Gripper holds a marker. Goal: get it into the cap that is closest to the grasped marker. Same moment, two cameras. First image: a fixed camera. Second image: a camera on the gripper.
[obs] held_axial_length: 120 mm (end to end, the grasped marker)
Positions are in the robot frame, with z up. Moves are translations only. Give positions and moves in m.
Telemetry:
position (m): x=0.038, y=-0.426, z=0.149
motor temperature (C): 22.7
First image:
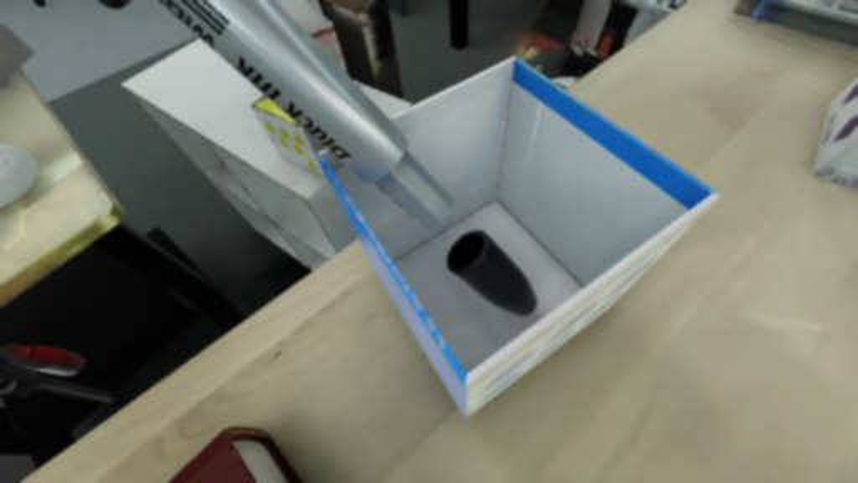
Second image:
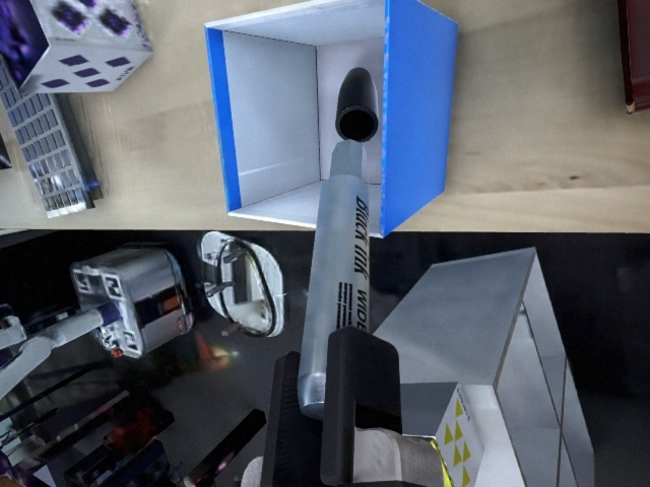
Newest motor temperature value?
22.7 C
